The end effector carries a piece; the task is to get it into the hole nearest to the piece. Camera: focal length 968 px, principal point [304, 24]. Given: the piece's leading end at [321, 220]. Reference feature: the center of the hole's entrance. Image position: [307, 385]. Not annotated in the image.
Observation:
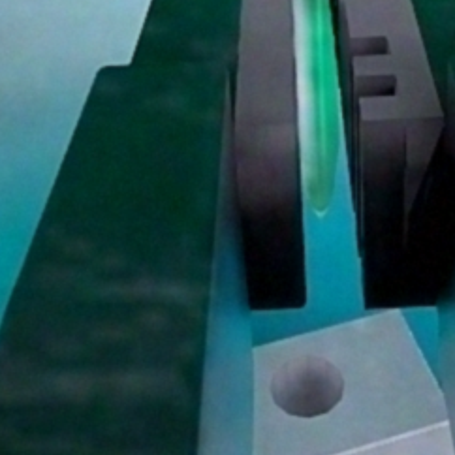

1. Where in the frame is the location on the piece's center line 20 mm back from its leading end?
[314, 54]

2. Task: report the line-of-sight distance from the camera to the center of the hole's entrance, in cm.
13.1 cm

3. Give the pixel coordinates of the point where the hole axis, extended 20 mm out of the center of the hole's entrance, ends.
[300, 271]

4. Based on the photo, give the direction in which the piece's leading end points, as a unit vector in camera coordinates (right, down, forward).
[0.04, 0.94, 0.35]

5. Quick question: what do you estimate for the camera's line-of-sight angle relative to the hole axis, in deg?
39°

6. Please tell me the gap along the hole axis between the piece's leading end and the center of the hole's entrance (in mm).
28.2 mm

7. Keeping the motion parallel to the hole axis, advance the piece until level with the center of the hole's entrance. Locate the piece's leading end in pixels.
[328, 388]

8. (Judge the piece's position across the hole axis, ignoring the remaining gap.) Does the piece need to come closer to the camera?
No.

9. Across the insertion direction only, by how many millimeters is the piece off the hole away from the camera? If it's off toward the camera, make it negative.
-0.7 mm

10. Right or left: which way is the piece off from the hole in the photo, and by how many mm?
Right, 2.7 mm

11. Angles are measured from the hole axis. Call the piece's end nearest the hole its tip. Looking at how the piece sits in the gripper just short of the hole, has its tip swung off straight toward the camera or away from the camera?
Its tip has swung 10° toward the camera.
